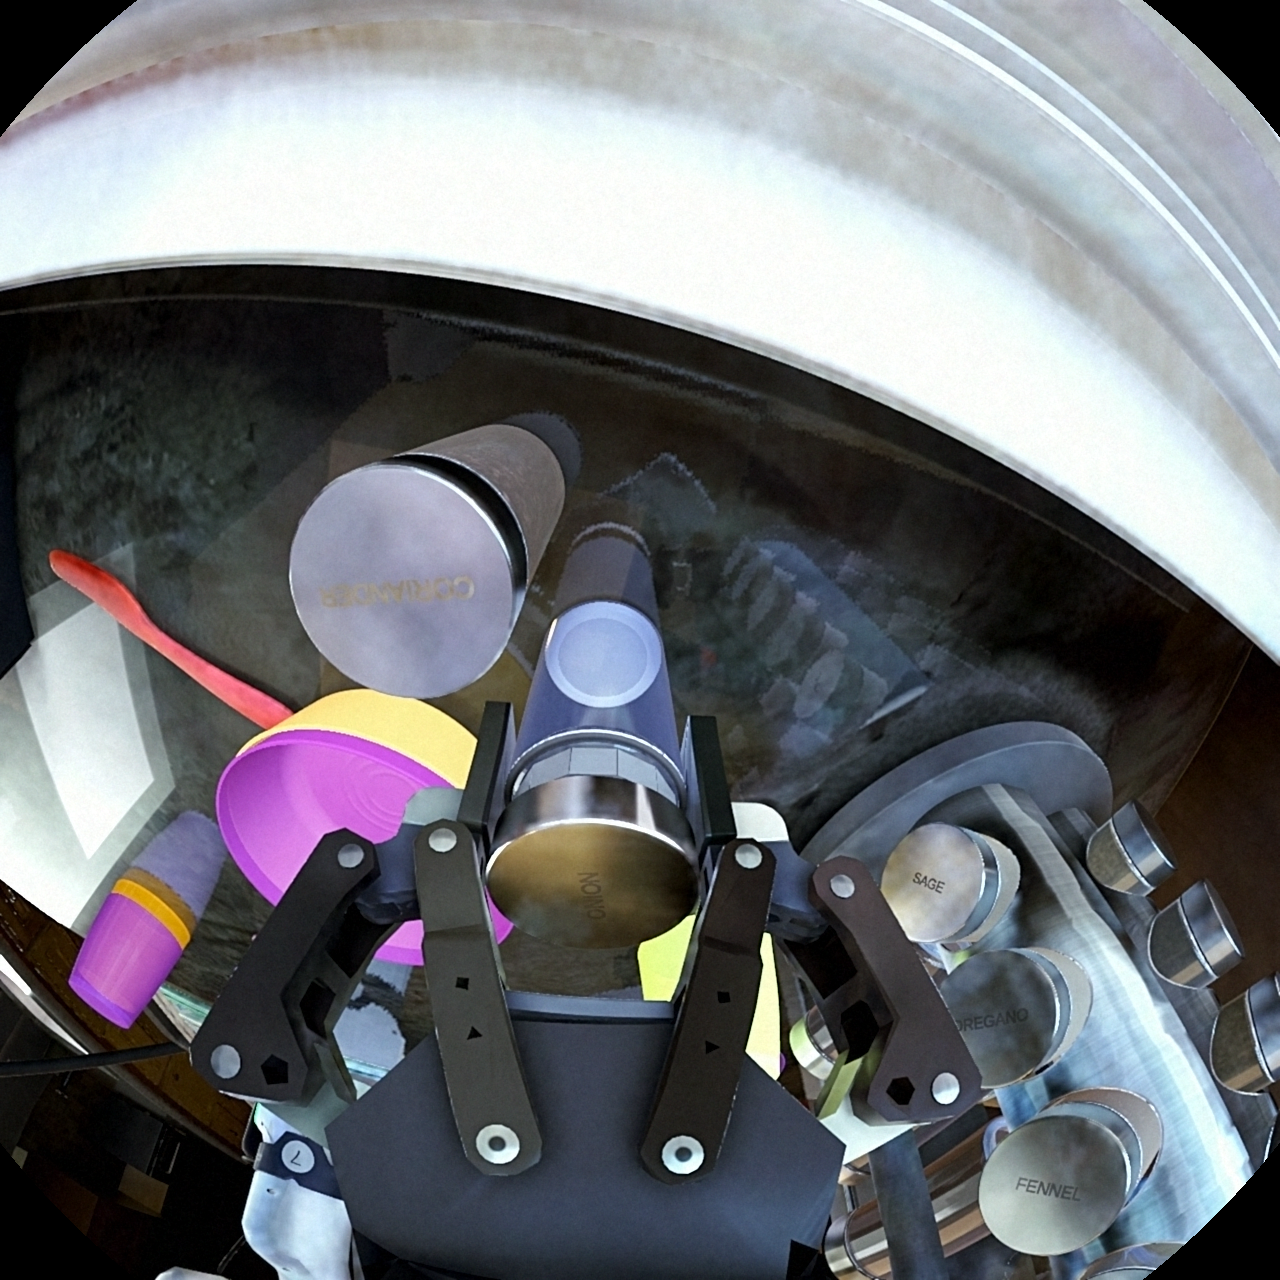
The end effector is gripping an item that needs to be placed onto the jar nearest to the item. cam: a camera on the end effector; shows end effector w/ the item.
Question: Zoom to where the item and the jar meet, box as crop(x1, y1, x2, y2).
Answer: crop(470, 600, 810, 940)
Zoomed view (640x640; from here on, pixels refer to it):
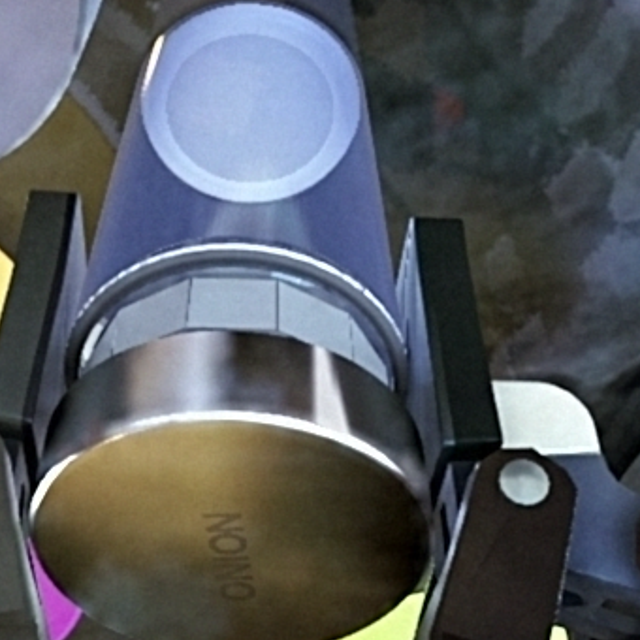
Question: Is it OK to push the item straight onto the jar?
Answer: Yes. It's lined up and straight, so push it straight on.
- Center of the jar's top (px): (233, 446)
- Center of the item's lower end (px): (233, 470)
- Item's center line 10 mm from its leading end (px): (231, 538)
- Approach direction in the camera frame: [-0.03, -0.43, 0.90]
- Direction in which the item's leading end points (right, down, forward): [-0.03, -0.45, 0.89]
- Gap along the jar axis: 3.9 mm
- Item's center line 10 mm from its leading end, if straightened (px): (231, 537)
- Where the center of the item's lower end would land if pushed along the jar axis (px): (234, 446)
